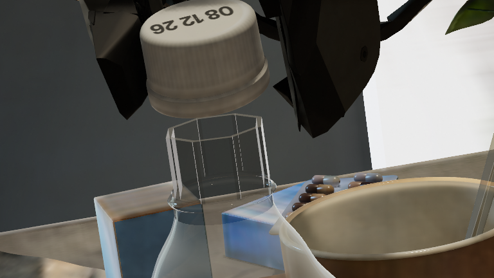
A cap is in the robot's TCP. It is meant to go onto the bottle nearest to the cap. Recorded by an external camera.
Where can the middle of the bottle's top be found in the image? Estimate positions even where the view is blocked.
x=214, y=127
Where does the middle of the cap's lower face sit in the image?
x=210, y=92
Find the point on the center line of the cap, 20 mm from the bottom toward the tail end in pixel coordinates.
x=196, y=22
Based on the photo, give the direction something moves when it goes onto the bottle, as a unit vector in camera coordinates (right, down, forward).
[0.13, 0.96, 0.25]
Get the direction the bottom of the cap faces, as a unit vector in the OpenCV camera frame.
[0.16, 0.89, 0.44]
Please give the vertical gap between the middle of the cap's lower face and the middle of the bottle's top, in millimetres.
9 mm
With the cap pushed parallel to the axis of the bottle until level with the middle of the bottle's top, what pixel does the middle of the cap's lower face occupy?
x=215, y=125
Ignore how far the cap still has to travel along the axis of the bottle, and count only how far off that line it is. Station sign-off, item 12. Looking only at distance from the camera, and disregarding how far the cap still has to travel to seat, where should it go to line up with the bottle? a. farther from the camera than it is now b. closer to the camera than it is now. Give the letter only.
b
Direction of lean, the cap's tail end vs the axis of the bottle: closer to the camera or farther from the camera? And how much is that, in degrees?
Closer, 11 degrees
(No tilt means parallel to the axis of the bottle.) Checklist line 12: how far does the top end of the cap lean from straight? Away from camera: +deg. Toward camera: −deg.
-11°
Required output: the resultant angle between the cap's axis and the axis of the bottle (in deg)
11 degrees
